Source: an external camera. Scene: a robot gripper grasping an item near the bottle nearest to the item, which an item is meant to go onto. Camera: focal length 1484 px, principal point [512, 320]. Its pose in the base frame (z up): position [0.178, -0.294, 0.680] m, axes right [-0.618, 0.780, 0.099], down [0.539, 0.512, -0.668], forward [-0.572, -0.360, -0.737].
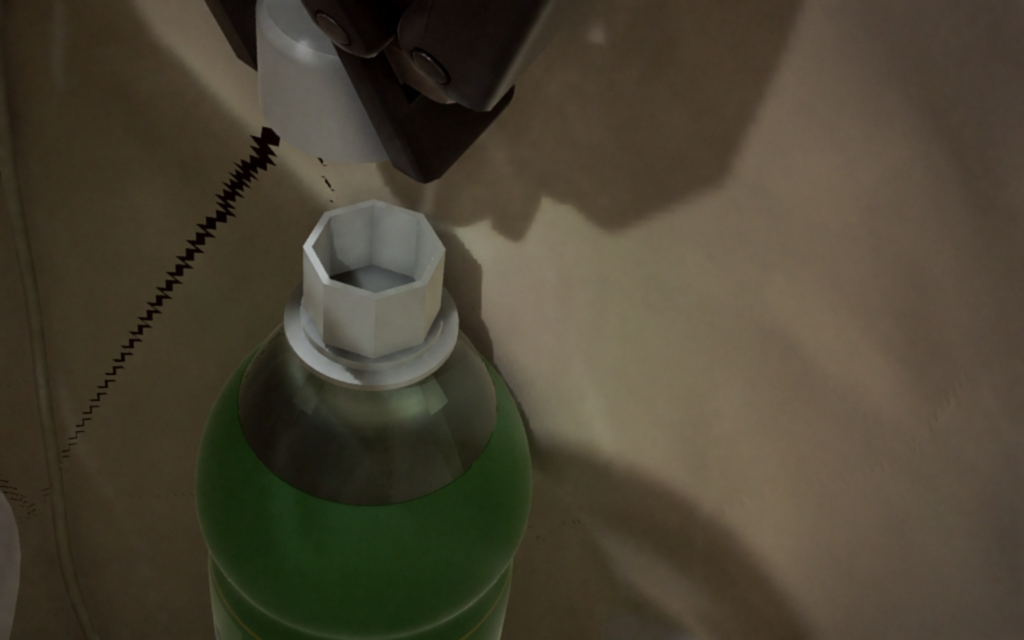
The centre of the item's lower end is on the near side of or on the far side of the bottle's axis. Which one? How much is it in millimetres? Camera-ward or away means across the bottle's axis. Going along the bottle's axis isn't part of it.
1.6 mm to the near side

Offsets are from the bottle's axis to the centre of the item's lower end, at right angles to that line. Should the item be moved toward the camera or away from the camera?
away from the camera

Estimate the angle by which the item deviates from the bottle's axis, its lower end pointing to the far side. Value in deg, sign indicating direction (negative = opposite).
2

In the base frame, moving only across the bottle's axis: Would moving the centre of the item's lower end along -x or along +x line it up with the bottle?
-x

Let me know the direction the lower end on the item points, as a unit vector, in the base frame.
[-0.02, -0.02, -1.00]

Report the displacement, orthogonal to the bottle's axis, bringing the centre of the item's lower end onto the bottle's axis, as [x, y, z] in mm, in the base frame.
[-3.8, 2.1, 0.0]

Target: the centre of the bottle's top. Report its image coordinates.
[375, 247]

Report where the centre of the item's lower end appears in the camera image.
[355, 96]

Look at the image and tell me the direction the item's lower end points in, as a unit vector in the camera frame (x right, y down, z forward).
[-0.10, 0.65, 0.75]

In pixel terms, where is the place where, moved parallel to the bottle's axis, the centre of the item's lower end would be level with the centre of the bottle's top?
[351, 252]
